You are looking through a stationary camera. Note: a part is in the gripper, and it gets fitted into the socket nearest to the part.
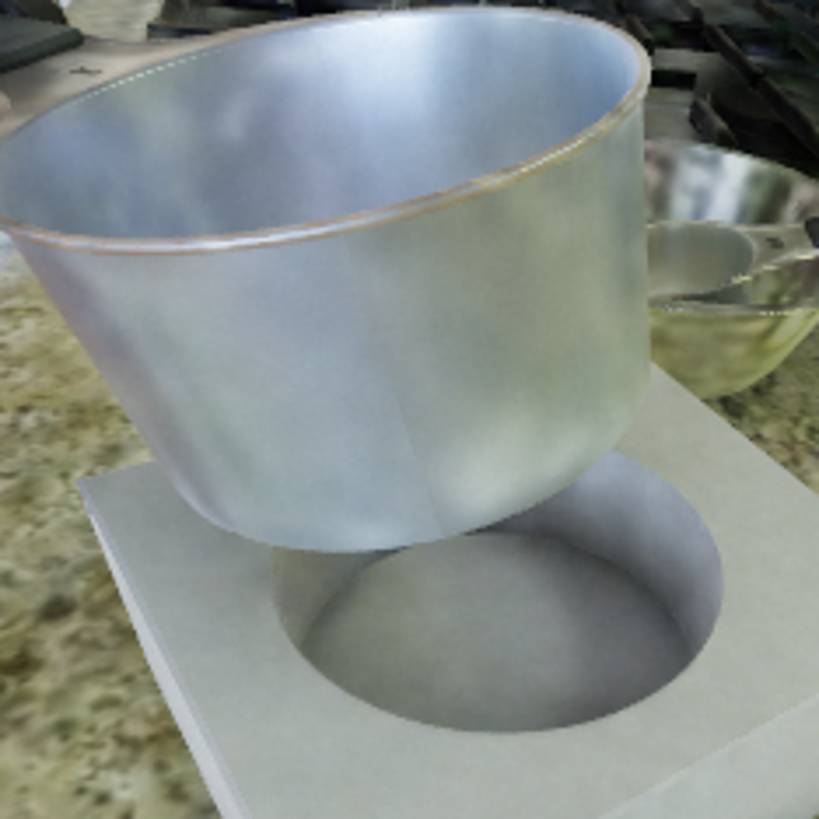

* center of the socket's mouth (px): (505, 554)
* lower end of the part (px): (415, 398)
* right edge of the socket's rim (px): (719, 553)
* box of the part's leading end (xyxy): [178, 287, 648, 558]
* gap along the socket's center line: 28.7 mm
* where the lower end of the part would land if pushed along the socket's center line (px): (423, 528)

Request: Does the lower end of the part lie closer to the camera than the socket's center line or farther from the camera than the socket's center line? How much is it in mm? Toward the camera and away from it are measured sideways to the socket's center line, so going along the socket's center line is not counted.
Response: 7.4 mm farther

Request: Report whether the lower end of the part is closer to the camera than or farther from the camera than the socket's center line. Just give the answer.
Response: farther

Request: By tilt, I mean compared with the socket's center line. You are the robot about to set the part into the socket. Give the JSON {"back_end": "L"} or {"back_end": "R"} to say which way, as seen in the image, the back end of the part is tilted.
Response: {"back_end": "L"}

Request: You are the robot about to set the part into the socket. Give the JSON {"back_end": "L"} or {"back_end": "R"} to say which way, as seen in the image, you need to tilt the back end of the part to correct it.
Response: {"back_end": "R"}
